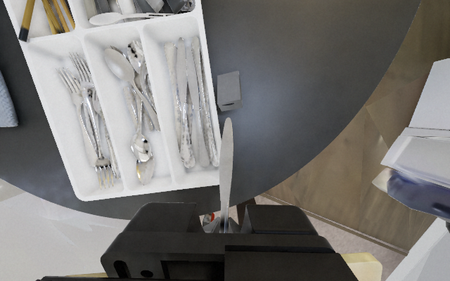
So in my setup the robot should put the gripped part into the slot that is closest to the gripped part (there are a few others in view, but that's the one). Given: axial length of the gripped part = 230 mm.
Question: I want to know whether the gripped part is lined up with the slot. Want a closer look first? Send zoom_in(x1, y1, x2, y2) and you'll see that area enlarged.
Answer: zoom_in(170, 80, 270, 180)
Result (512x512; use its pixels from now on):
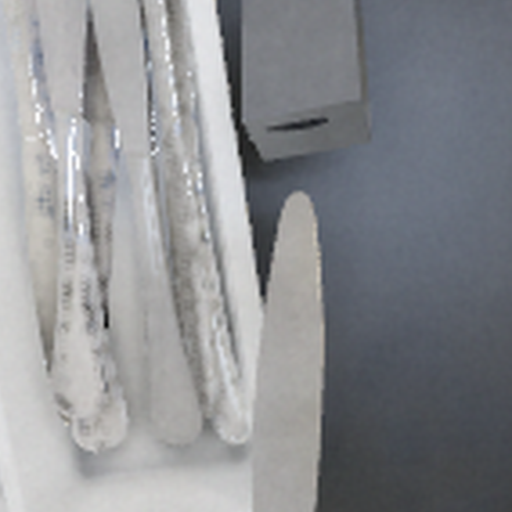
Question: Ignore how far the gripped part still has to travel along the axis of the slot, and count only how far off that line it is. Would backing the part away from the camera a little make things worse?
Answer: Yes
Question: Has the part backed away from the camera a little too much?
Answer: Yes
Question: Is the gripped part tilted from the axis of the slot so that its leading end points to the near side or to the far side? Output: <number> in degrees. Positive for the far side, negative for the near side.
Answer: 0
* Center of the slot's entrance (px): (297,126)
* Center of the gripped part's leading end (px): (298,192)
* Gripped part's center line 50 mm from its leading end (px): (292,358)
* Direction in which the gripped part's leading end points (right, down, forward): [0.04, -0.93, 0.37]
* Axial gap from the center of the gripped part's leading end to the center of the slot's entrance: 1.88 cm
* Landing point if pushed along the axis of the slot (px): (296,137)
